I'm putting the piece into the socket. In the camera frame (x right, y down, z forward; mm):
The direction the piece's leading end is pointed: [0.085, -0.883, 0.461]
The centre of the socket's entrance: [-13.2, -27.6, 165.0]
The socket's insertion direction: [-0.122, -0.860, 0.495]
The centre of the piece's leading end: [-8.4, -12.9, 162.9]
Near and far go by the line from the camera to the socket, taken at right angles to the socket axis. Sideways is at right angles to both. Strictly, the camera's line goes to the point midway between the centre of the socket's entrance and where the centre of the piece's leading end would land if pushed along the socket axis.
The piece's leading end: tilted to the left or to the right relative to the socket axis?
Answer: Right
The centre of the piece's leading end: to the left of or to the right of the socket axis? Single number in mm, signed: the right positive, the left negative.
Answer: 3
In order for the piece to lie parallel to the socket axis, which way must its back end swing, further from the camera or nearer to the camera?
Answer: Nearer
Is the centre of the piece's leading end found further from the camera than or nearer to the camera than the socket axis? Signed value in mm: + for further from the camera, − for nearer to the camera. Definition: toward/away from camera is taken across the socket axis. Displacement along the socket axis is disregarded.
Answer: 6
